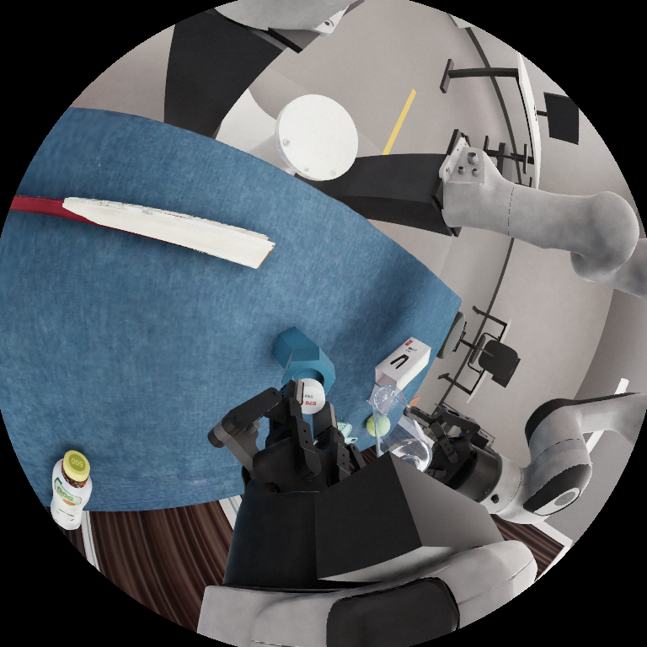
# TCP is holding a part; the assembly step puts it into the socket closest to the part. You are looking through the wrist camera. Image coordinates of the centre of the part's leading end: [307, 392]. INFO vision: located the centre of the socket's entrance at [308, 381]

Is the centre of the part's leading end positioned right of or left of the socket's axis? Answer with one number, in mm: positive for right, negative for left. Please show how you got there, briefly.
Leading end at [307, 392], socket at [308, 381]
Gap along the axis ≈ 20.9 mm
Pushed straight in, it lands at [308, 379]
Its miss has a component of 0.1 px right
Scale that way ≈ 0.93 px/mm
Offset = 0.1 / 0.93 = 0.1 mm
Answer: 0.1
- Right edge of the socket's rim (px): [324, 382]
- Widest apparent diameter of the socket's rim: 32 px
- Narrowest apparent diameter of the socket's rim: 25 px
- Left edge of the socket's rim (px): [292, 380]
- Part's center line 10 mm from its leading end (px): [307, 397]
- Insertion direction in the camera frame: [-0.03, -0.38, 0.93]
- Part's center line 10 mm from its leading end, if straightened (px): [307, 398]
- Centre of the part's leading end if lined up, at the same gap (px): [307, 393]
